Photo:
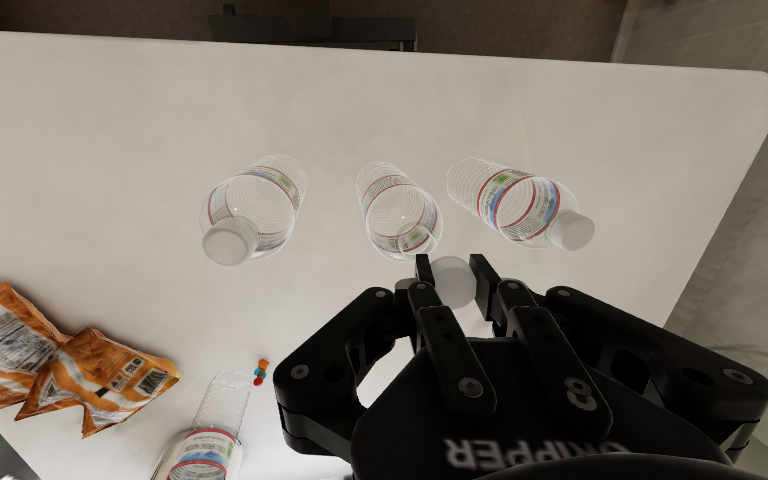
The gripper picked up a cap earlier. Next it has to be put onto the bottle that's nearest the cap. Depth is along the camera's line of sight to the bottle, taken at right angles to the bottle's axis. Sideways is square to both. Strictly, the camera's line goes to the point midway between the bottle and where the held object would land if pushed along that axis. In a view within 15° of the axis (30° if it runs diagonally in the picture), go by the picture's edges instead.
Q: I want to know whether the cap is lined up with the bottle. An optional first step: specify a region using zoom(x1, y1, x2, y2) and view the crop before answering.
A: zoom(390, 220, 500, 330)
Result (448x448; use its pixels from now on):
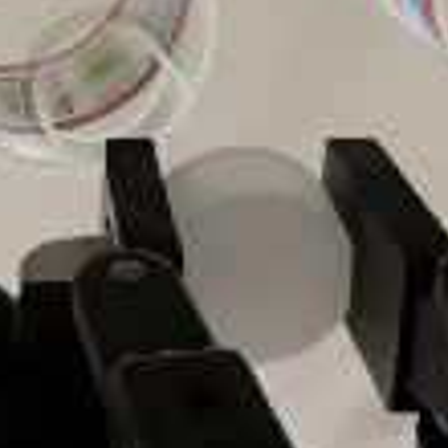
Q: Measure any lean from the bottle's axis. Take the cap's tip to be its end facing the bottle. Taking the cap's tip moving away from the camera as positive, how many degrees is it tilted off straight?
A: 11°
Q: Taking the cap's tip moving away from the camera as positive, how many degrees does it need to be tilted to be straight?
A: -11°
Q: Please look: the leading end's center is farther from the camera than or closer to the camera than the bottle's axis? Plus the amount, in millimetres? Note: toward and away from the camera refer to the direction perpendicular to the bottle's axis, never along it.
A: Farther, 8.7 mm
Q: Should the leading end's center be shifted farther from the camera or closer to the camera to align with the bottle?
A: Closer
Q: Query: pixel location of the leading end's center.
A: [235, 232]
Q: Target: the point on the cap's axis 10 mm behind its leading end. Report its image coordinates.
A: [248, 265]
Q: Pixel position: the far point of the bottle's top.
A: [141, 144]
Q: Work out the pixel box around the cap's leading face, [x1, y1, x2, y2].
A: [139, 145, 333, 315]
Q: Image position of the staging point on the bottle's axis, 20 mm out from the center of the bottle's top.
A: [133, 136]
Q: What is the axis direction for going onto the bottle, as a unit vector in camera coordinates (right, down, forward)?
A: [-0.16, -0.41, 0.90]
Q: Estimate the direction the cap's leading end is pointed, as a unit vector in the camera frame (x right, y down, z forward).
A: [0.04, -0.33, 0.94]
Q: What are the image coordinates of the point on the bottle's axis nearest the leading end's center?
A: [181, 210]
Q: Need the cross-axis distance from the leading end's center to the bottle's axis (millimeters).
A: 9.8 mm
